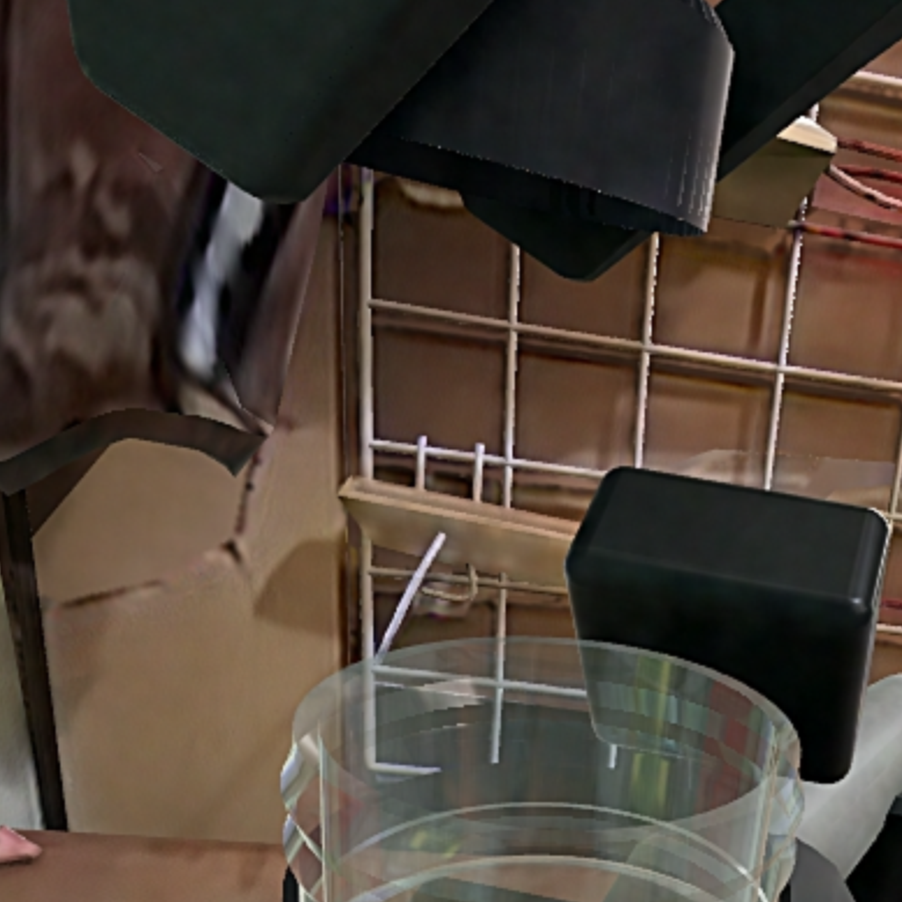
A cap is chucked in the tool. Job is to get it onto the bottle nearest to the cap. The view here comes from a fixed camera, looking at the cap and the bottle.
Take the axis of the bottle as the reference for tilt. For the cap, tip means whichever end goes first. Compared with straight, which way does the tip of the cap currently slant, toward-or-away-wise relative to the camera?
Toward the camera

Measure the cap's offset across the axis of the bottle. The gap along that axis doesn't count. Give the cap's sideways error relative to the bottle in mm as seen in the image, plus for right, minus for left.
-9.4 mm

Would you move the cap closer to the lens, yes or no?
Yes

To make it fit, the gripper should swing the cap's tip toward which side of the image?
Right

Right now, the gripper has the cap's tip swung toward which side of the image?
Left

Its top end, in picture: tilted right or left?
right
